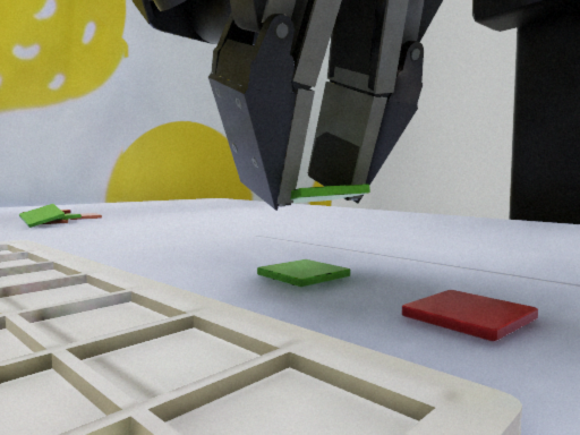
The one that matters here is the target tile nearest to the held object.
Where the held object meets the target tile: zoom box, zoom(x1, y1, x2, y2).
zoom(170, 90, 430, 350)
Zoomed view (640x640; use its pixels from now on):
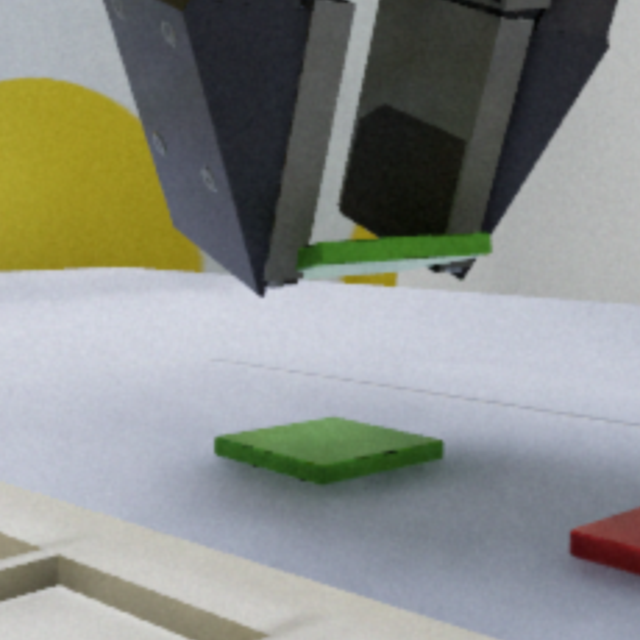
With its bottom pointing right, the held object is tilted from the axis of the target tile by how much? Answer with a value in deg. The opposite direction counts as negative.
6
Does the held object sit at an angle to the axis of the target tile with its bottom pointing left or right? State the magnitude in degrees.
6° right
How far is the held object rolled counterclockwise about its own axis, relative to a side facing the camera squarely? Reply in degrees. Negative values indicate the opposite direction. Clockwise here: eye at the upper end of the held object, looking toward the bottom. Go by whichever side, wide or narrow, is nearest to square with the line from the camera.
27
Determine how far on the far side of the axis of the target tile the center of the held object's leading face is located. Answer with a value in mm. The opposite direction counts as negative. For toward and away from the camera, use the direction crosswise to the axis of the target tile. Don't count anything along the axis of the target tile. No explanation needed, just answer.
-13
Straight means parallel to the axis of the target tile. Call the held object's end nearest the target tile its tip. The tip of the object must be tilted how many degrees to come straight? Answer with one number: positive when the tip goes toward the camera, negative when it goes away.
-7°
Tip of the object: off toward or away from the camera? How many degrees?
Toward, 7°
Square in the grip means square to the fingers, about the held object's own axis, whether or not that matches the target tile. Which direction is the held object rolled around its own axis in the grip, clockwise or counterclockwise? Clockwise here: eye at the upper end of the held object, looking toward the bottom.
Clockwise
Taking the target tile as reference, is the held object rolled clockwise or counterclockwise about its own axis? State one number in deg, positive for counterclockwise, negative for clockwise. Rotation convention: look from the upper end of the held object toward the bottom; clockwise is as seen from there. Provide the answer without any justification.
-17
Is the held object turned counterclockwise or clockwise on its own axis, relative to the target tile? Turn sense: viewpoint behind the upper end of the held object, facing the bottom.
Clockwise
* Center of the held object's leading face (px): x=366, y=268
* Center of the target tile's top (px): x=328, y=438
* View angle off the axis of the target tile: 78°
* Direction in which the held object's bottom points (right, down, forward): [0.10, 1.00, -0.02]
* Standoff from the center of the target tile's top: 27 mm
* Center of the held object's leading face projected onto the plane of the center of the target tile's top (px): x=365, y=457
